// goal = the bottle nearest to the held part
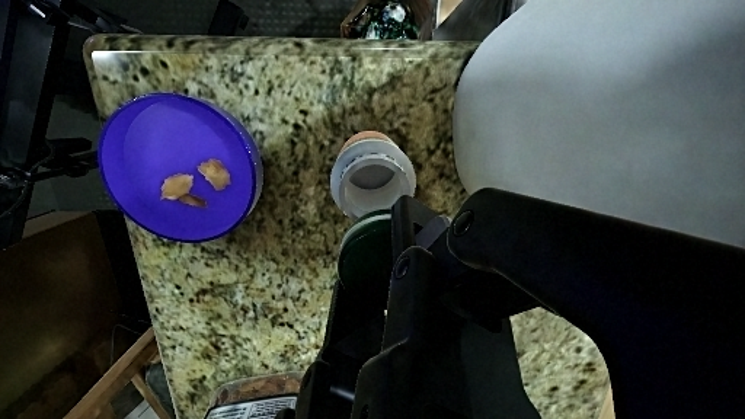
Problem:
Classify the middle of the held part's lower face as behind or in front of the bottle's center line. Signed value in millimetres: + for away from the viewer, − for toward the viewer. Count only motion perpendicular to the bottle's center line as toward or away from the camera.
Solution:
13

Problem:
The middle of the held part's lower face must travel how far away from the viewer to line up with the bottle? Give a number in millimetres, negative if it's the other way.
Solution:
-13

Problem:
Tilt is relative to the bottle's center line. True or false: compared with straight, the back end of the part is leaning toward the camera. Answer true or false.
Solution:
false

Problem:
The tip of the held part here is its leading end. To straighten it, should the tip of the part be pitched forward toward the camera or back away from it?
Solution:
The tip should be pitched back away from the camera.
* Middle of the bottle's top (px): (374, 194)
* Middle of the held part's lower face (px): (389, 250)
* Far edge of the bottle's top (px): (380, 227)
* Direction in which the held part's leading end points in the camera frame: [0.04, -0.48, 0.87]

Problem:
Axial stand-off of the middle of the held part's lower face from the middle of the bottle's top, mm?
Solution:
Hard to tell at this size: about 33 to 49 mm. A closer look would help.
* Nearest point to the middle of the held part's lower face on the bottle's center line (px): (379, 221)
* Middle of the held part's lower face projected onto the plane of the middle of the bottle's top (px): (383, 217)
